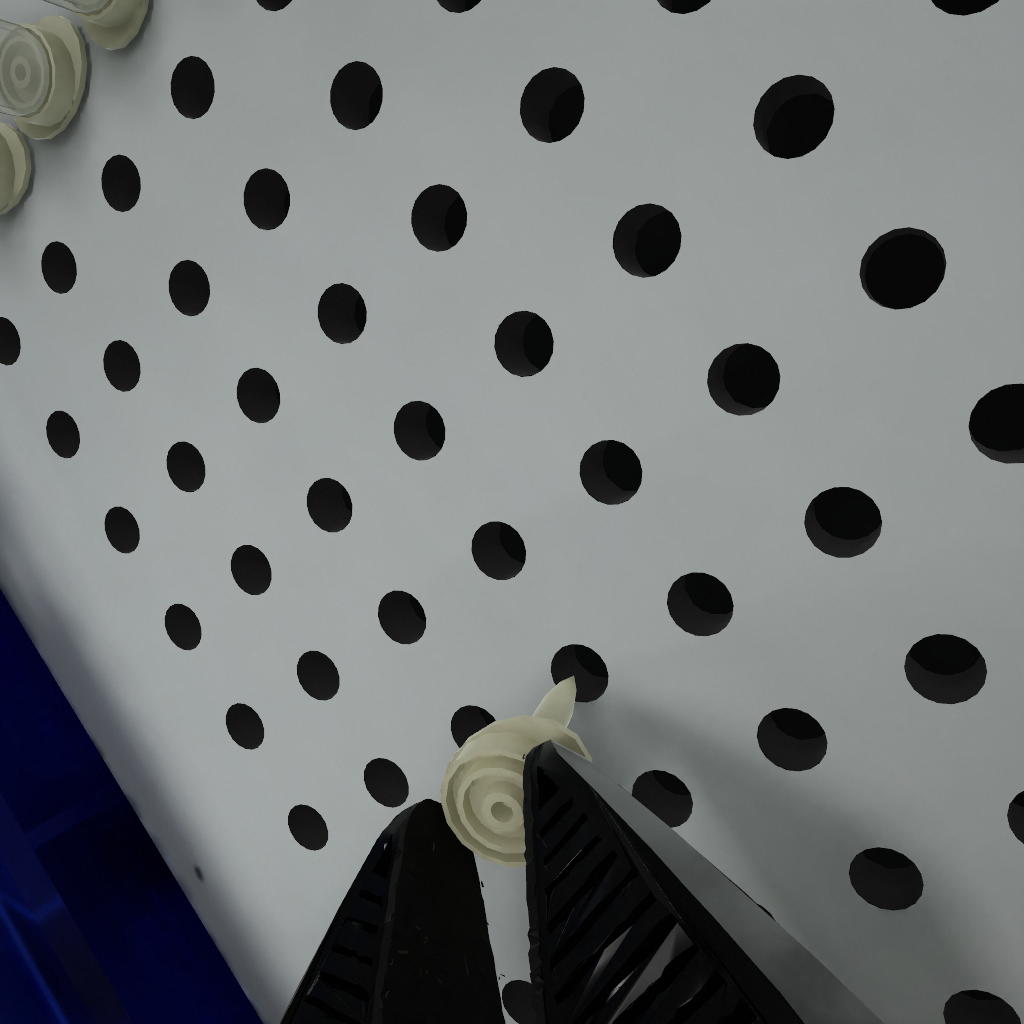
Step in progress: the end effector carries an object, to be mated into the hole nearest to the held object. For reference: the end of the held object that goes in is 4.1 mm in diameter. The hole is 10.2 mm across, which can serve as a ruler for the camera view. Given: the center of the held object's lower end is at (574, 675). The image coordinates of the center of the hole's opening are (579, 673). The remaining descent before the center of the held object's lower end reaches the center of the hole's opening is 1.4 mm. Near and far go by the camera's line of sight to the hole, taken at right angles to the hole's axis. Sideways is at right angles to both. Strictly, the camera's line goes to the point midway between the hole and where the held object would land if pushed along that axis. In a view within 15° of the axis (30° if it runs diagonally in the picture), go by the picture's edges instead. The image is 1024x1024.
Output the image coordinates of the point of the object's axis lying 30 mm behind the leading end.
(521, 774)
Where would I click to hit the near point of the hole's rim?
(598, 653)
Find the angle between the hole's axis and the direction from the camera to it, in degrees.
31 degrees
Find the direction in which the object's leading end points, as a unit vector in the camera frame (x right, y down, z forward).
[0.30, -0.27, 0.92]
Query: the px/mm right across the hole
6.1
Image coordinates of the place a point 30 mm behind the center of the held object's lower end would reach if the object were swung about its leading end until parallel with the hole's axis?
(494, 757)
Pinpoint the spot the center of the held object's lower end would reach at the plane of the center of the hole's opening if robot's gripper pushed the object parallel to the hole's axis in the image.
(577, 672)
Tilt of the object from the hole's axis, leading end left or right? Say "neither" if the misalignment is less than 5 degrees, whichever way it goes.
left
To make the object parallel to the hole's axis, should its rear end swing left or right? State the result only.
left
